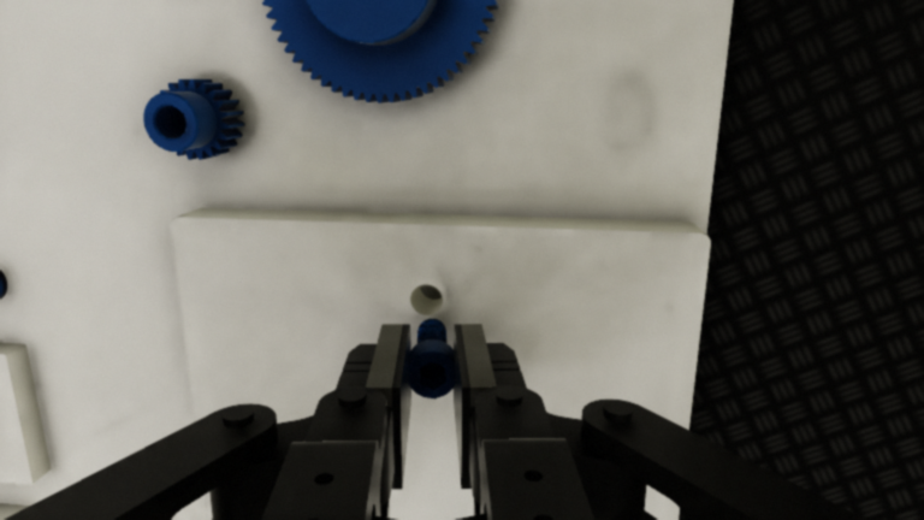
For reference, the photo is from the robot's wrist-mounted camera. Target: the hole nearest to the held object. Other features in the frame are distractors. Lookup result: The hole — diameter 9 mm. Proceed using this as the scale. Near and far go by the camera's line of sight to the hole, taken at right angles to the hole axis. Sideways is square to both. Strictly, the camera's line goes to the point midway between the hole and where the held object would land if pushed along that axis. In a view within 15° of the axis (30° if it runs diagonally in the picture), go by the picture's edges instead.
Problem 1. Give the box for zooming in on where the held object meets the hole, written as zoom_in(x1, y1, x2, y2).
zoom_in(360, 260, 490, 390)
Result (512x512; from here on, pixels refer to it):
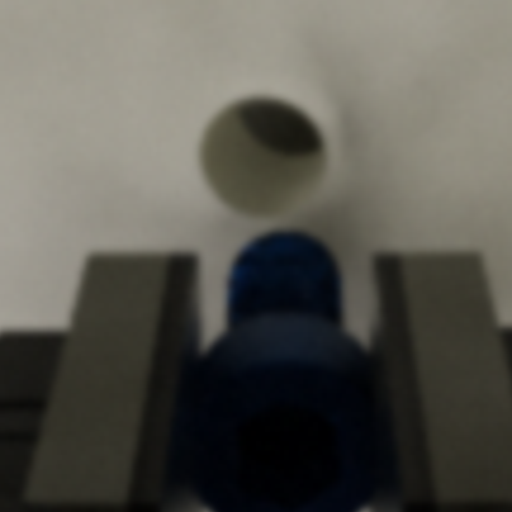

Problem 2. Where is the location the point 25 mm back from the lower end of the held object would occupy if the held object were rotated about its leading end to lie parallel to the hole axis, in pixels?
(217, 434)

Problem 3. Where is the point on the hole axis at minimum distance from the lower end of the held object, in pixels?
(254, 175)

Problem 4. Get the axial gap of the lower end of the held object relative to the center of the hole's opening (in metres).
0.0037 m

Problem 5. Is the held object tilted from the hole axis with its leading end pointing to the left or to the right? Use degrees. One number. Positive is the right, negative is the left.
-9

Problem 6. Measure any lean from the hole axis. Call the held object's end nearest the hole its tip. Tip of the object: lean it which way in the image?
Right

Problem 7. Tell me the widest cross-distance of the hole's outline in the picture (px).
126 px

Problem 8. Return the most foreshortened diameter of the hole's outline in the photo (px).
115 px

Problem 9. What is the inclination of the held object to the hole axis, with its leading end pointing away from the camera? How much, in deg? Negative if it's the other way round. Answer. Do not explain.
4

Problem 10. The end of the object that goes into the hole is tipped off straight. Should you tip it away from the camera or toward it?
toward

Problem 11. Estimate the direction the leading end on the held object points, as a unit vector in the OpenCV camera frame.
[-0.05, -0.27, 0.96]

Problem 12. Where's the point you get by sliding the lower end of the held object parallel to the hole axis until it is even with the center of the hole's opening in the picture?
(292, 260)

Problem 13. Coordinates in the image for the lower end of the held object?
(284, 279)

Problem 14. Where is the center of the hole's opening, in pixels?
(263, 158)

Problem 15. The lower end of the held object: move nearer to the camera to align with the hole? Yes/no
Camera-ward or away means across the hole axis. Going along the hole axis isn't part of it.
yes

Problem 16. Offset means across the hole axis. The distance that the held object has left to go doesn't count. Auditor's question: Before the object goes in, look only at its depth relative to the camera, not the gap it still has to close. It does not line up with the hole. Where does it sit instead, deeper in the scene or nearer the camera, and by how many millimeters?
Deeper in the scene, 6.2 mm
